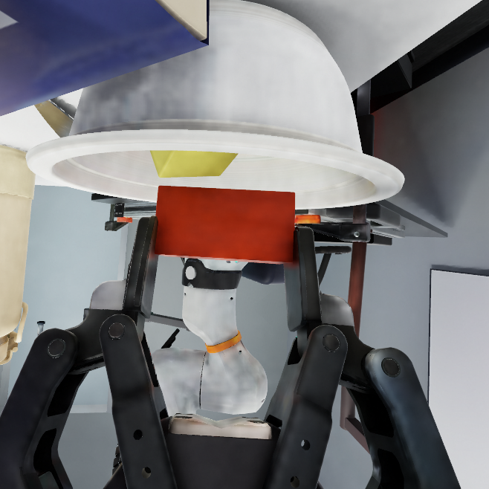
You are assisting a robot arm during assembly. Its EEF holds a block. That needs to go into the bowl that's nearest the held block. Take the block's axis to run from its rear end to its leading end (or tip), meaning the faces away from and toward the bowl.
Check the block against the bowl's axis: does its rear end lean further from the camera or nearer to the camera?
Nearer
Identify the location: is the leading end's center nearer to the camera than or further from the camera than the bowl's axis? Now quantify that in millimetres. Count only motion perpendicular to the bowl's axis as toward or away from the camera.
Hard to tell from this view: probably between 10.0 mm nearer and 3.0 mm further. I'd look again from closer, or from another side.
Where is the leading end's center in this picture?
(225, 195)
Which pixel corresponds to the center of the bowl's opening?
(211, 190)
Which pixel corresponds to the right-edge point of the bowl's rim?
(358, 199)
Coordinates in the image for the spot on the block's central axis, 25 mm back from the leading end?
(222, 249)
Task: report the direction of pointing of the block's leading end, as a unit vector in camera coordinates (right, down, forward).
[0.07, -0.99, 0.15]
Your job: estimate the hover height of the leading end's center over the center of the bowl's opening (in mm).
2.8 mm
